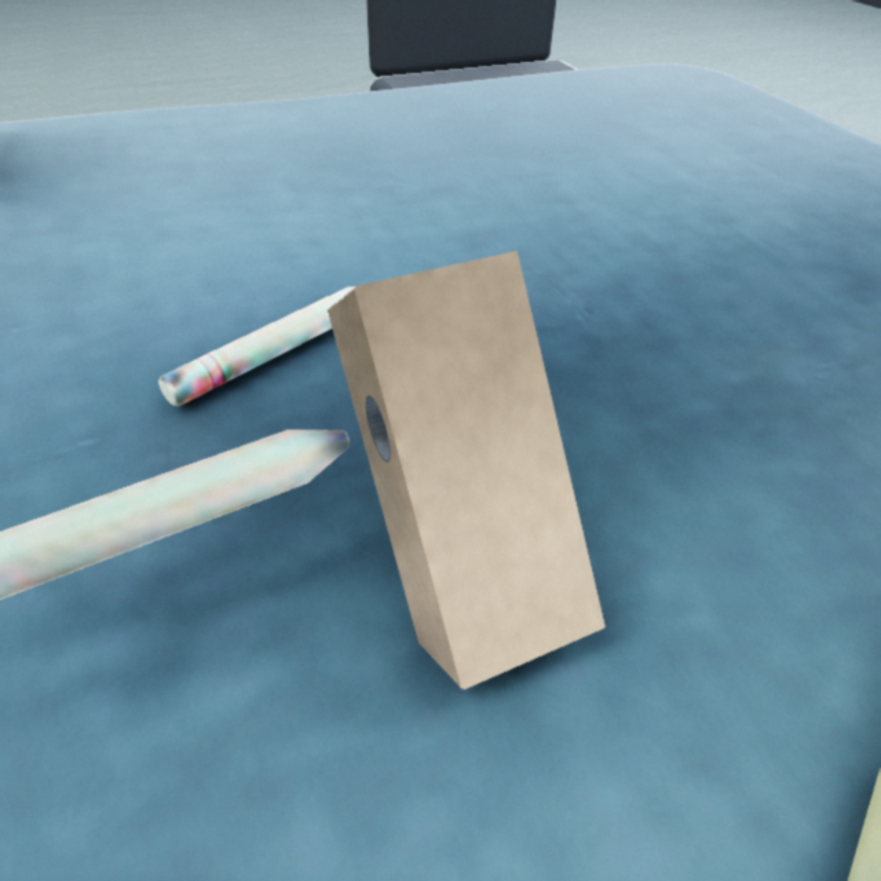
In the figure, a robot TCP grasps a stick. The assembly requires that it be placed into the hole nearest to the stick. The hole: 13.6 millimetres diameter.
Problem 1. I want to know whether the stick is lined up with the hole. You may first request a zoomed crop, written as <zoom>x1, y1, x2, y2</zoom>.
<zoom>100, 260, 450, 610</zoom>
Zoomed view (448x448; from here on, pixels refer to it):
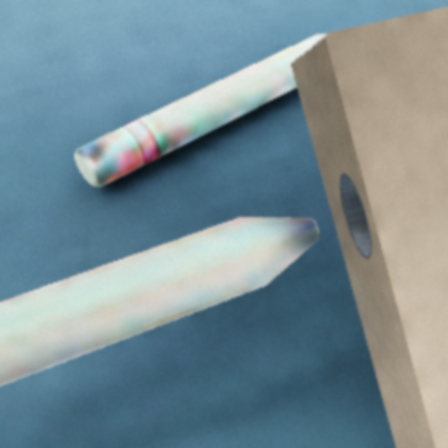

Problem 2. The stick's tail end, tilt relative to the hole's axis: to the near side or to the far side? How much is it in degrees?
far side, 2.5°

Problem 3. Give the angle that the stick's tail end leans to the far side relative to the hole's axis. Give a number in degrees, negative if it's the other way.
2.5

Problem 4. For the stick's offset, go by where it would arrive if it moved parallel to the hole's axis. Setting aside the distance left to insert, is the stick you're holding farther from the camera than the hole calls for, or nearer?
Farther

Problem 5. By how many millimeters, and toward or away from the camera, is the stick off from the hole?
2 mm away from the camera.

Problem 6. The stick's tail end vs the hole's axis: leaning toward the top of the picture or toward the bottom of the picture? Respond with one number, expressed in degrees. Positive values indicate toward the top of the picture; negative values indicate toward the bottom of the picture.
-3.9

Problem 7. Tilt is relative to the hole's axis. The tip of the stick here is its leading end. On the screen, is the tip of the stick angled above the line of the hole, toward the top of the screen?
Yes

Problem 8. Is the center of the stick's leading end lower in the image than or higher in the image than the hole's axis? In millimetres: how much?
0 mm

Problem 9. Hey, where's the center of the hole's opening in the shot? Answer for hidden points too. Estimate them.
(355, 216)

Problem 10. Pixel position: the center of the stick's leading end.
(316, 228)

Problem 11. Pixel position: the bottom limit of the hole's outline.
(366, 255)

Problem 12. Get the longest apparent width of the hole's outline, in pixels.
81 px

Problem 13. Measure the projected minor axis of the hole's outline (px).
19 px

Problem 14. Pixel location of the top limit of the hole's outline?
(343, 177)

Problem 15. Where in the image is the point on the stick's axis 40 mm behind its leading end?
(76, 316)

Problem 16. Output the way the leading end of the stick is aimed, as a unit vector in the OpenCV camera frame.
[0.90, -0.35, 0.27]

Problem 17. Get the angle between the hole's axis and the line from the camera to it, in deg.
76.6°

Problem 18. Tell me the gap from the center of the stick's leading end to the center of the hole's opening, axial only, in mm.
6 mm

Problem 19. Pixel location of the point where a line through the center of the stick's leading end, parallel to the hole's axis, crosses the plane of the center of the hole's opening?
(352, 217)

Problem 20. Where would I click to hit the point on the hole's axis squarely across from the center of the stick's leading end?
(319, 226)
